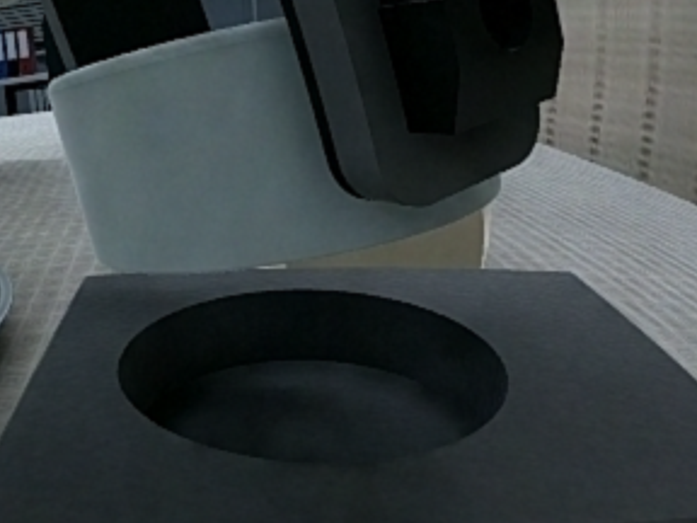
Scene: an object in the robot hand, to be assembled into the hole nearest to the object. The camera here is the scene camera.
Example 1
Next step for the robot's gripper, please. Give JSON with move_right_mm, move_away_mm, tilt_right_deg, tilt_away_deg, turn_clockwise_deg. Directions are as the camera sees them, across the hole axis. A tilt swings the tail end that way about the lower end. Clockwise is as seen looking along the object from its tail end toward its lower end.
{"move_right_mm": 2.6, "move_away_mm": -0.1, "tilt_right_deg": 10, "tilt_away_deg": 0, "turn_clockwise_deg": 0}
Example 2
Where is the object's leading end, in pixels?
[294, 204]
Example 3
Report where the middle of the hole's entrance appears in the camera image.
[313, 355]
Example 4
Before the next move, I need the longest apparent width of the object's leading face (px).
410 px
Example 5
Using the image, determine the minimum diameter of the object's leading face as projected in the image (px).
92 px
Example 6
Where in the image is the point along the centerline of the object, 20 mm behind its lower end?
[260, 48]
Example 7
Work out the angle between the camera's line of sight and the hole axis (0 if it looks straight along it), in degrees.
65°
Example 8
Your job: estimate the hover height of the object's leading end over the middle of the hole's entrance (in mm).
20.9 mm
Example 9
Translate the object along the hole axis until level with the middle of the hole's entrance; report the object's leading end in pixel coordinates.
[294, 354]
